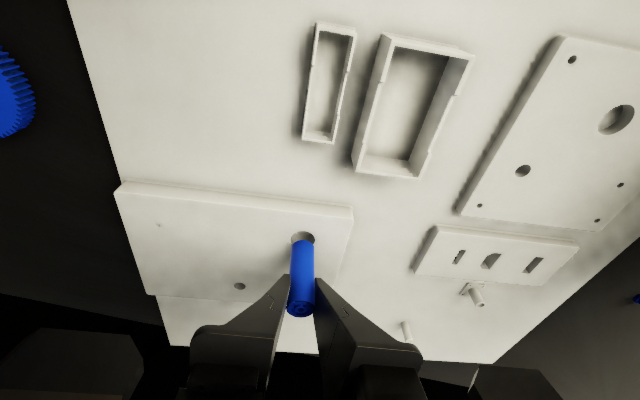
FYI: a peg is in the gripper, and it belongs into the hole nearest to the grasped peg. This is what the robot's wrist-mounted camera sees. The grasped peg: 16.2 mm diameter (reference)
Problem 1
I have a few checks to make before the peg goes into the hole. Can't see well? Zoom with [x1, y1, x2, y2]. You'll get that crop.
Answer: [250, 200, 390, 340]
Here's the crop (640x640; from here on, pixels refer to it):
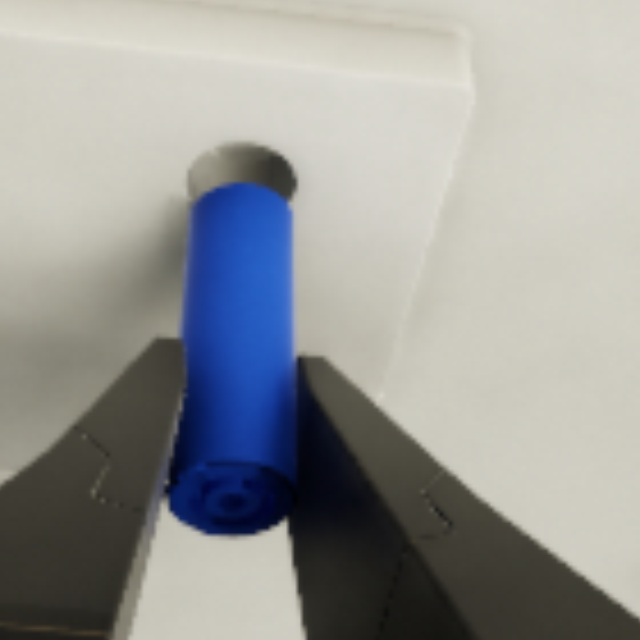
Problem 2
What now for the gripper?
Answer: Shift the peg 5.7 mm toward the camera. Then slide it straight in.
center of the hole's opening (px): (241,184)
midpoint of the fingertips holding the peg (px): (243,367)
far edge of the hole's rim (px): (239,222)
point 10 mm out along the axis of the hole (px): (239,232)
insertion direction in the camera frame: [-0.02, -0.60, 0.80]
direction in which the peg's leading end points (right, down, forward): [-0.03, -0.58, 0.81]
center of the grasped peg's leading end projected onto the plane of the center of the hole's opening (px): (241,210)
